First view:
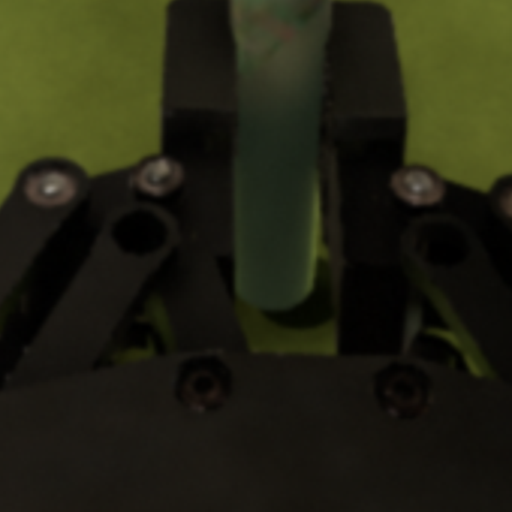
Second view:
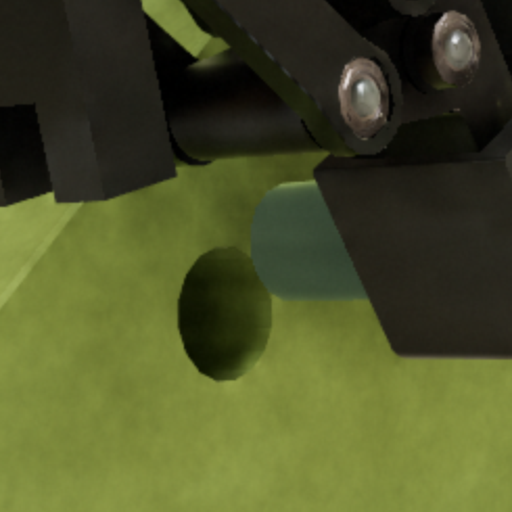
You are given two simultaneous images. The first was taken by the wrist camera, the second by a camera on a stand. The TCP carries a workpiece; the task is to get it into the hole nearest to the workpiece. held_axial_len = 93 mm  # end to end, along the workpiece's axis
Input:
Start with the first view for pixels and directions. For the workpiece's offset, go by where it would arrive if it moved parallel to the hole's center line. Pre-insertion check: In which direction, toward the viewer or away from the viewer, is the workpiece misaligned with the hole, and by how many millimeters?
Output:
Toward the viewer, 5.1 mm
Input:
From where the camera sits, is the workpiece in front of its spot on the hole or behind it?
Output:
in front
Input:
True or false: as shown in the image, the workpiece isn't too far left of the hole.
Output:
False
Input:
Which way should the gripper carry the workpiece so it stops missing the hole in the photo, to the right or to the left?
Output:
It should carry it to the right.
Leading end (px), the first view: (271, 281)
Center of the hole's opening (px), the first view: (297, 288)
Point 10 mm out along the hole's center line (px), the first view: (299, 226)
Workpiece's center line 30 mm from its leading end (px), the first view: (278, 79)
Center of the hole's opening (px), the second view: (226, 314)
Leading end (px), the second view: (281, 242)
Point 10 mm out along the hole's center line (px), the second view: (312, 312)
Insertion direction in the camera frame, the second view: [-0.76, 0.07, 0.64]
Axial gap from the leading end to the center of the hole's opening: 0.0064 m
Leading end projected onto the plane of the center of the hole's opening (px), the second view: (227, 244)
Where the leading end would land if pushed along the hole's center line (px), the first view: (270, 321)
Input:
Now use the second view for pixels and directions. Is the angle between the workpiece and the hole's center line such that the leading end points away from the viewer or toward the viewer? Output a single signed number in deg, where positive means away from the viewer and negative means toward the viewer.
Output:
0.2
